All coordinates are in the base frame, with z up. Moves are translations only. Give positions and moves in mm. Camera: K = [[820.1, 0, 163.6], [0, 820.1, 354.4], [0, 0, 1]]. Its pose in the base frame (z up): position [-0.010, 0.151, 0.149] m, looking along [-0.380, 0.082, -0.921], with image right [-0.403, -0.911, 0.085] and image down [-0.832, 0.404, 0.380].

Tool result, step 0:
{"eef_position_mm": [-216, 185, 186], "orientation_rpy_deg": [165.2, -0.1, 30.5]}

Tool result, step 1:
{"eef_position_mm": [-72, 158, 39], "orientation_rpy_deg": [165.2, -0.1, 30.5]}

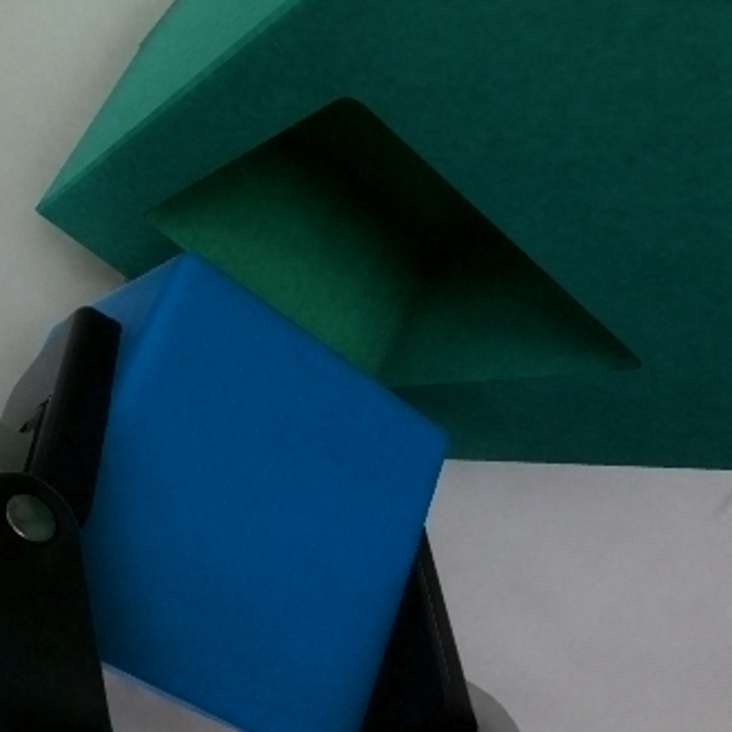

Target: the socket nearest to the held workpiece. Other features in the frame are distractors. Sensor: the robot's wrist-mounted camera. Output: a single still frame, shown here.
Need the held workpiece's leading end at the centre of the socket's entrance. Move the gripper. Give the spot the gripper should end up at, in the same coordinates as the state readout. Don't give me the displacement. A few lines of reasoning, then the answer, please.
Now at [-72, 158, 39]
Move by [12, -21, 16]
x: -72 + 12 = -60
y: 158 - 21 = 137
z: 39 + 16 = 55
Final answer: [-60, 137, 55]
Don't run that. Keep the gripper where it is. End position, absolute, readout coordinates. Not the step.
[-72, 158, 39]
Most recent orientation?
[165.2, -0.1, 30.5]
